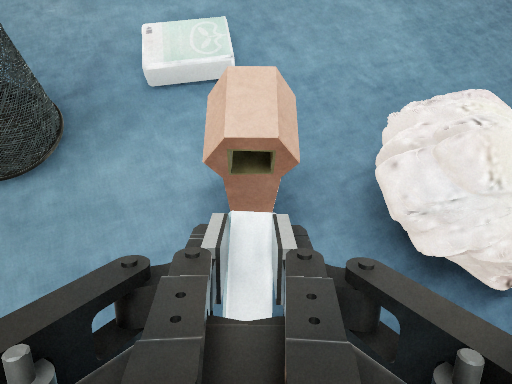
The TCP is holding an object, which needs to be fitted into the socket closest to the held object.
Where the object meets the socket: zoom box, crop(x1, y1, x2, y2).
crop(150, 100, 370, 320)
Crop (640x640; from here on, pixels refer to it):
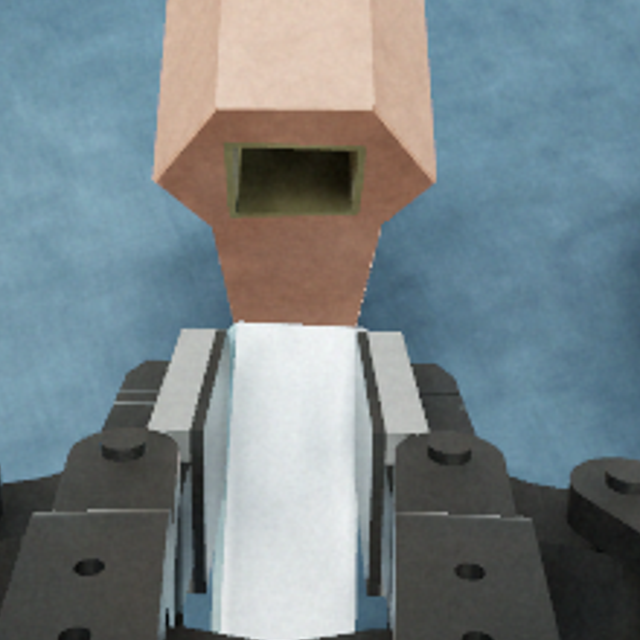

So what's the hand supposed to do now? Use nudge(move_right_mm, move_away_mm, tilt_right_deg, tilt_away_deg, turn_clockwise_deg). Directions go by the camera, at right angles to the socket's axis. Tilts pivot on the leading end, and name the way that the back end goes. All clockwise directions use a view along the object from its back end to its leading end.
nudge(0.4, 0.2, 0, -11, -11)

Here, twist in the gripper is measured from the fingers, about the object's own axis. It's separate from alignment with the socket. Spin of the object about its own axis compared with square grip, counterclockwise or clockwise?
clockwise
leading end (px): (291, 331)
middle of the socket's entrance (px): (294, 183)
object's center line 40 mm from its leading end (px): (288, 597)
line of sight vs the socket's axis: 56.8 deg

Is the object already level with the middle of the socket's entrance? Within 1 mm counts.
no
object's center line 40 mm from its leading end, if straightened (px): (289, 592)
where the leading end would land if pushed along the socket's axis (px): (292, 182)
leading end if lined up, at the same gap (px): (294, 331)
